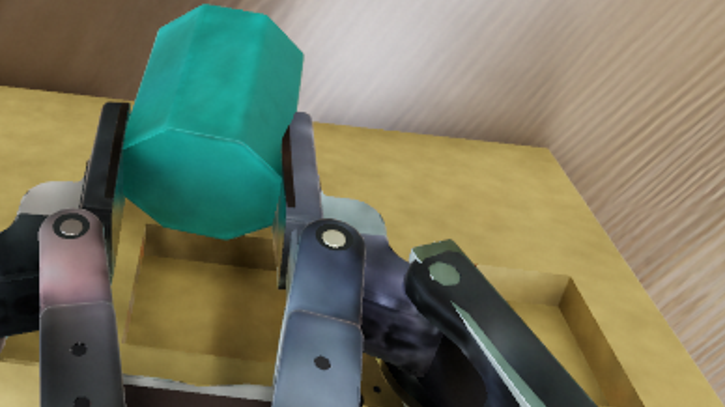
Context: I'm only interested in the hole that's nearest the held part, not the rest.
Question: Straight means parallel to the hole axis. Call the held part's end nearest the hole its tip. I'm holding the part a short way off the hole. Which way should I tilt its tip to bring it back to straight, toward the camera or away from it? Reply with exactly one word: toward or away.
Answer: toward

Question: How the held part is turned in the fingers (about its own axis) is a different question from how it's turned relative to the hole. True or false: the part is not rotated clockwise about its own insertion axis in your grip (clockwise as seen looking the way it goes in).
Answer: False

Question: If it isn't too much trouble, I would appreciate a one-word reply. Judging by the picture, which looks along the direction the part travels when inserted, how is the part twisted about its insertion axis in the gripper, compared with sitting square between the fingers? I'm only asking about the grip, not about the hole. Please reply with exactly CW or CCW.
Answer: CW

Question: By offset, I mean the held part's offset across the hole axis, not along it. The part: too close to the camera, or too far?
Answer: Too far

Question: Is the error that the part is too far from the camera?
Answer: Yes

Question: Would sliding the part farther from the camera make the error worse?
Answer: Yes

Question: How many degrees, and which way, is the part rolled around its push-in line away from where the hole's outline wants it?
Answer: 5° clockwise.

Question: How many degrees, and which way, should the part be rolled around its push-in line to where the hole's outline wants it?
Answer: 5° counterclockwise.

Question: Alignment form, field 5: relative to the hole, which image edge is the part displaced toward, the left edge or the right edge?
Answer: Left edge

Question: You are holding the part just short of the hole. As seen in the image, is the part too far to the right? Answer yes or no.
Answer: No
